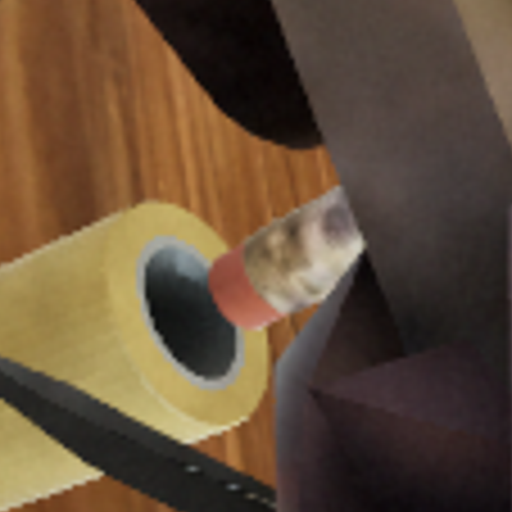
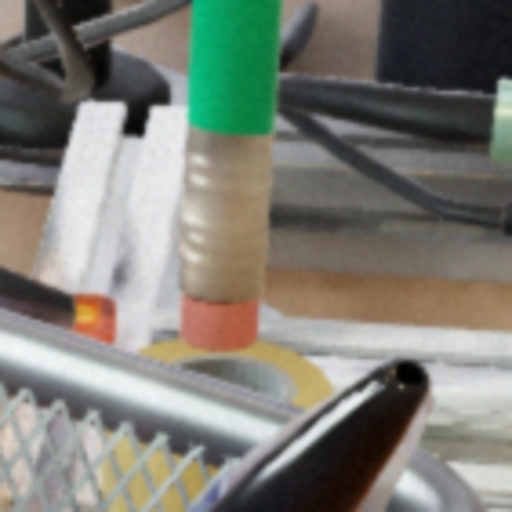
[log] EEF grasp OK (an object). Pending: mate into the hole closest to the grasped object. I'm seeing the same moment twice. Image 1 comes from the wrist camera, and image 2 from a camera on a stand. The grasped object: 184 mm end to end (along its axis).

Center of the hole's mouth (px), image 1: (191, 312)
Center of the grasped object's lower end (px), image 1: (233, 295)
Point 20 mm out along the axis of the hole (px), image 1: (330, 252)
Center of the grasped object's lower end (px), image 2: (217, 342)
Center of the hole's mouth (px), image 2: (216, 390)
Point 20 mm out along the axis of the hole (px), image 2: (220, 228)
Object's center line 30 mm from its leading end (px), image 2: (235, 82)
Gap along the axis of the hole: 6.1 mm
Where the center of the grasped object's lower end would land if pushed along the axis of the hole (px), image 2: (216, 391)
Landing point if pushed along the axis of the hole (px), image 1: (191, 313)

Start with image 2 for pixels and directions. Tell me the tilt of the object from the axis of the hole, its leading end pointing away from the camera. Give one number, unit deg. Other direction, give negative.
-5

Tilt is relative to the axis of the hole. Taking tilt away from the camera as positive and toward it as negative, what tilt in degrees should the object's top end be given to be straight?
-5°

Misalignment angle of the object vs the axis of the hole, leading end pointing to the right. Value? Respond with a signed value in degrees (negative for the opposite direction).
-2

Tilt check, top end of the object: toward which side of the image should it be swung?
Left

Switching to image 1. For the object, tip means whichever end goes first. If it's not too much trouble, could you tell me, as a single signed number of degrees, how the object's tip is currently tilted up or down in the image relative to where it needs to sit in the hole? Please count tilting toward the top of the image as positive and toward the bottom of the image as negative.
-4°

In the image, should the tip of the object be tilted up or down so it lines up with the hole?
up
